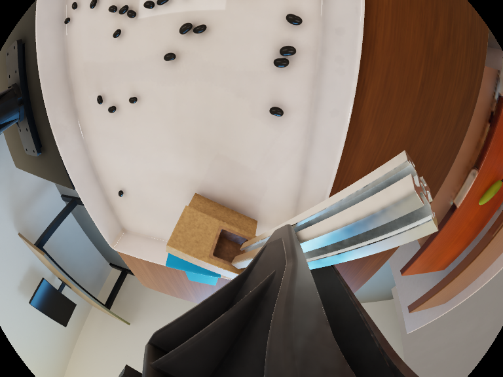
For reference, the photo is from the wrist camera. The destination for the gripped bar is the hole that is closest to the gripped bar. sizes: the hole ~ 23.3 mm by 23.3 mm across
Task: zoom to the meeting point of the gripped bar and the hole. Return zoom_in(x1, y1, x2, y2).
zoom_in(200, 190, 310, 300)
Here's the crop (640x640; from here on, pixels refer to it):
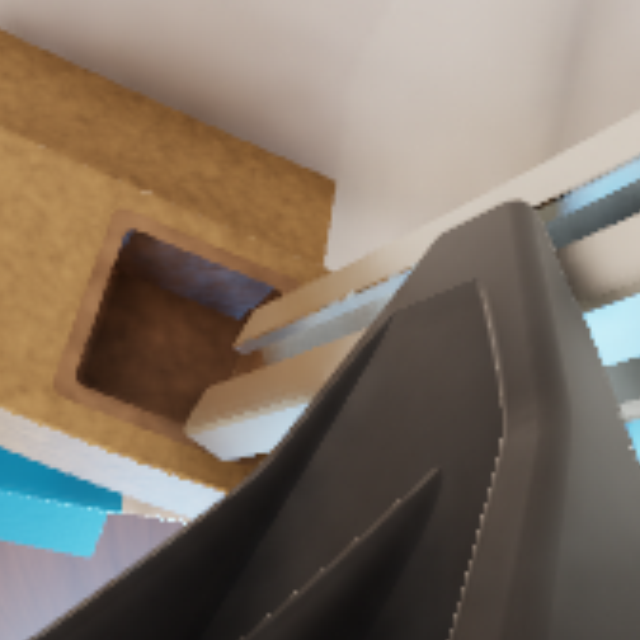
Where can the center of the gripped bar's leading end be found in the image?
(282, 410)
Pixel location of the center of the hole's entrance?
(183, 335)
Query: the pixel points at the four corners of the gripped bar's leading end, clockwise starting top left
(257, 304), (375, 390), (307, 517), (180, 431)
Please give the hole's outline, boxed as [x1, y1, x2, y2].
[72, 225, 284, 447]
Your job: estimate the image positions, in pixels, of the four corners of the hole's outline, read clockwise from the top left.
(127, 225), (284, 291), (243, 447), (72, 381)
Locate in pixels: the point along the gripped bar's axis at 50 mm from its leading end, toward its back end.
(521, 336)
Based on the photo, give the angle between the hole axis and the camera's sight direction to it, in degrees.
26 deg
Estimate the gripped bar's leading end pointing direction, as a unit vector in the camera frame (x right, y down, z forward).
[-0.45, 0.43, 0.78]
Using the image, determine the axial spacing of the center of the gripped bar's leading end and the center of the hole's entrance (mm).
3.7 mm
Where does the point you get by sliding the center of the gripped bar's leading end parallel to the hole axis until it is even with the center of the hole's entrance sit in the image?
(271, 417)
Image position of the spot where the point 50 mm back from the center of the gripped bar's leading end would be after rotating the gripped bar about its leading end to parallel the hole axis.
(494, 273)
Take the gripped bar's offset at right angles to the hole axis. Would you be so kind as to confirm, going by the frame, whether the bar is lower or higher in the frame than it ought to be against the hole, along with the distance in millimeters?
Lower, 9.6 mm
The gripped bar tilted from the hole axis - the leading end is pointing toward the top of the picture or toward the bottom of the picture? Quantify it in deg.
up, 7 deg
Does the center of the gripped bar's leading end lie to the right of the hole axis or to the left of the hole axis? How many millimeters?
right, 12.3 mm
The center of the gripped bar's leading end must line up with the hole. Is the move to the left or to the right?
left
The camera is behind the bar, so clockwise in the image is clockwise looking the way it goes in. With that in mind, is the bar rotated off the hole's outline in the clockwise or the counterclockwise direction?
It's rotated off in the clockwise direction.
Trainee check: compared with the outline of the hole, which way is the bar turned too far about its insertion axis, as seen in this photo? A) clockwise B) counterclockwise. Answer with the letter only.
A
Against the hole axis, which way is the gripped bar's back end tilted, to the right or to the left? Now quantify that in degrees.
right, 3 deg
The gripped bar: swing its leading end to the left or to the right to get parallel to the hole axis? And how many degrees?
right, 3 deg
